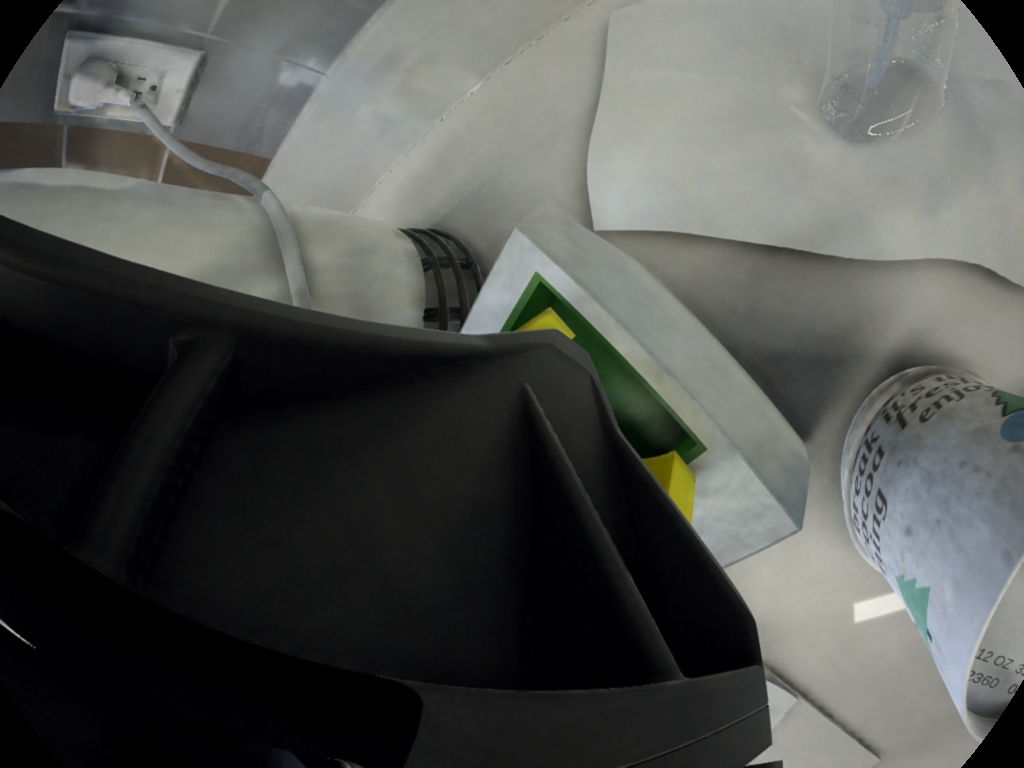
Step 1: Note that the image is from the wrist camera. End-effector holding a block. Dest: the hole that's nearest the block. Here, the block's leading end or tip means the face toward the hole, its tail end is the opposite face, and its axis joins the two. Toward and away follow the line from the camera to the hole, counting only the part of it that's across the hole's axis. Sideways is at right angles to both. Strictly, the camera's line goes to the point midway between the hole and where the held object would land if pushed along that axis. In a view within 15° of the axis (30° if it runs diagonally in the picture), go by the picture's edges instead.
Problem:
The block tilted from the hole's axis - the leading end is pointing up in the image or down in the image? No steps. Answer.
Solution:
up
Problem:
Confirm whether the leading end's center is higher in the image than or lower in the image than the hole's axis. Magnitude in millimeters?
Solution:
7.3 mm lower
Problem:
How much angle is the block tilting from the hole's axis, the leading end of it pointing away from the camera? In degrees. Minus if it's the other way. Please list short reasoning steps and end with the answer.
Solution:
Leading end at [588, 423]
10 mm back along its center line: [578, 441]
If it were straight, that would be at [569, 439]
The difference has a component of 5.1 px towards the camera
At about 2.79 px/mm, that's 5.1 / 2.79 = 1.8 mm
Its tail end leans asin(1.8 / 10) = 10° that way, so its leading end points away from the camera
Final answer: 10
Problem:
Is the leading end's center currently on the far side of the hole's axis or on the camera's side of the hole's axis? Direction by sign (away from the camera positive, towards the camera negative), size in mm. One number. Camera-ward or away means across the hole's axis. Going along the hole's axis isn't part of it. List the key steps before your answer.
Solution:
Leading end at [588, 423], hole at [585, 394]
Gap along the axis ≈ 8.6 mm
Pushed straight in, it lands at [602, 411]
Its miss has a component of 3.2 px towards the camera
Scale that way ≈ 2.65 px/mm
Offset = 3.2 / 2.65 = 1.2 mm
Final answer: -1.2
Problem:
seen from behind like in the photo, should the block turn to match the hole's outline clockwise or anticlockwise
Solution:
anticlockwise
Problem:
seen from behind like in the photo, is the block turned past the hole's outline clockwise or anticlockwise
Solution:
clockwise
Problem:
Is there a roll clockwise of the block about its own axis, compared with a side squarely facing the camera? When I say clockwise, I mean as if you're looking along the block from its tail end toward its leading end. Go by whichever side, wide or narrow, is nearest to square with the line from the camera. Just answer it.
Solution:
yes
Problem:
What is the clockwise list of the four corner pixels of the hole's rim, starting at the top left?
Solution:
[540, 280], [697, 444], [623, 498], [494, 354]
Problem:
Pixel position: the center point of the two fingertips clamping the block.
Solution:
[519, 379]
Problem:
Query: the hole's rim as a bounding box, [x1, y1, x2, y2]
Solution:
[494, 280, 697, 498]
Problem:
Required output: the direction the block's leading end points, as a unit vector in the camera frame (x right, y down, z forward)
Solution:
[0.42, -0.37, 0.83]
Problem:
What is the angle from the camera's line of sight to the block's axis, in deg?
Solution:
32
